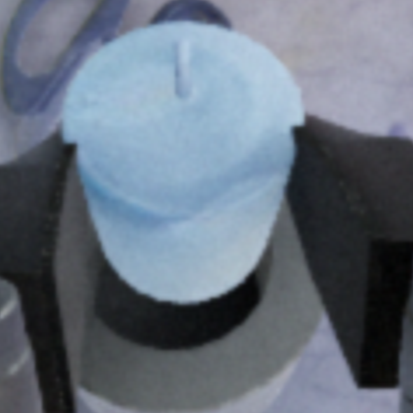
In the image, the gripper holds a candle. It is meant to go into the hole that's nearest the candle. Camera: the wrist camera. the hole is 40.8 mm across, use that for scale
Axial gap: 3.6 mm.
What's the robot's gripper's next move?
Tilt the candle's upper end 5.3° toward the camera, pivoting on its leading end. Shift the candle 2.5 mm left and 3.3 mm toward the camera. Then guide it straight in.
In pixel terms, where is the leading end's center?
(183,229)
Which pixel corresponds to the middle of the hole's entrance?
(172,251)
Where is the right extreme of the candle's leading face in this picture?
(264,224)
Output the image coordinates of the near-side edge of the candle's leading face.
(188,305)
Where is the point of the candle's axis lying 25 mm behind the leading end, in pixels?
(182,163)
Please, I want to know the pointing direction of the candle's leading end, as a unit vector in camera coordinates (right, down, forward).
[0.02, 0.50, 0.87]
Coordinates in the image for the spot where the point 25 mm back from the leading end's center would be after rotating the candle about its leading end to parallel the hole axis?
(181,174)
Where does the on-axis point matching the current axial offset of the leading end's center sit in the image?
(172,245)
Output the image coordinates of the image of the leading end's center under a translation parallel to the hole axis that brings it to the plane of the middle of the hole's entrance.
(183,235)
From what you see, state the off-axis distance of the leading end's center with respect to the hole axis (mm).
4.1 mm
